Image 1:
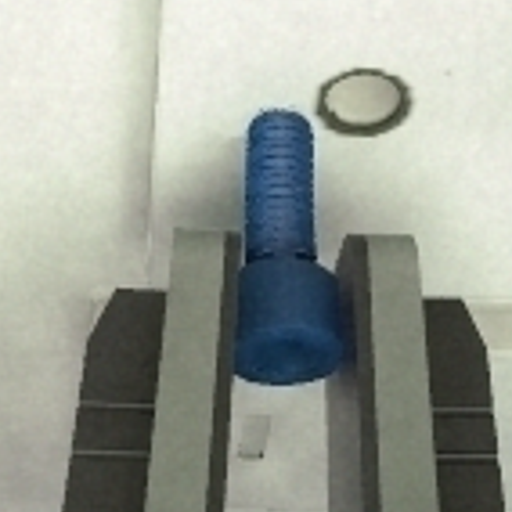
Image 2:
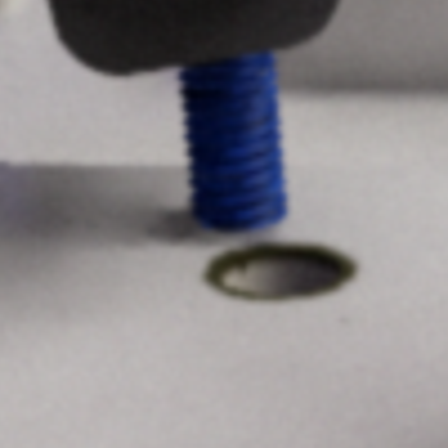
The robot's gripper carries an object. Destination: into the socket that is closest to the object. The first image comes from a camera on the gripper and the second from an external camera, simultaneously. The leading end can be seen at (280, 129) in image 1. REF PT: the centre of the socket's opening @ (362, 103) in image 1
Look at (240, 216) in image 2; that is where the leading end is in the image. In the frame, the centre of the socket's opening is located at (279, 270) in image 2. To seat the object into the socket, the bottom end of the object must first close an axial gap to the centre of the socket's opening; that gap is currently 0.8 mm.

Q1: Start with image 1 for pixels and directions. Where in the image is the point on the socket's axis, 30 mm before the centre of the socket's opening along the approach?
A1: (381, 340)
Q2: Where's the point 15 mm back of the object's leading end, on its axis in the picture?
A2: (282, 243)
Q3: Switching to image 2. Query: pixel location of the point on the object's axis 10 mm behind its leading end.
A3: (228, 103)
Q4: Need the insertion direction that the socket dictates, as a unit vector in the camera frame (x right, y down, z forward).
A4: [0.05, 0.91, 0.40]
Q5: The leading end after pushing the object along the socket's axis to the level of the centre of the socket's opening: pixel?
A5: (240, 225)
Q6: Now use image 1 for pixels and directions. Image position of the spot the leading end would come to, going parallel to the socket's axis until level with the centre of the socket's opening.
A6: (280, 124)
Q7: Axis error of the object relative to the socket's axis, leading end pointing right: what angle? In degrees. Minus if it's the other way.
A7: 0
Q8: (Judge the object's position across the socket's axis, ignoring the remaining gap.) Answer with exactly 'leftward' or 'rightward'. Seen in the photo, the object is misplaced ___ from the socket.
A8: leftward
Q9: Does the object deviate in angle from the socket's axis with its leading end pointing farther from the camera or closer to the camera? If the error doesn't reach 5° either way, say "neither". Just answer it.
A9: neither
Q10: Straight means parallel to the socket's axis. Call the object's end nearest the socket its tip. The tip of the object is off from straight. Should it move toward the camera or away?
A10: away
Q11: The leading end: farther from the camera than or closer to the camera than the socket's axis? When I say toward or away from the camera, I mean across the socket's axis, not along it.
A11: farther
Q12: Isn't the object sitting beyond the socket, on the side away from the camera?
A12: Yes
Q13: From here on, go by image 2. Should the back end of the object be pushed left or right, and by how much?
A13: Right, 4°
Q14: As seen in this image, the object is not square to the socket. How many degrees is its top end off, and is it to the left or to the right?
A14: 4 degrees, to the left
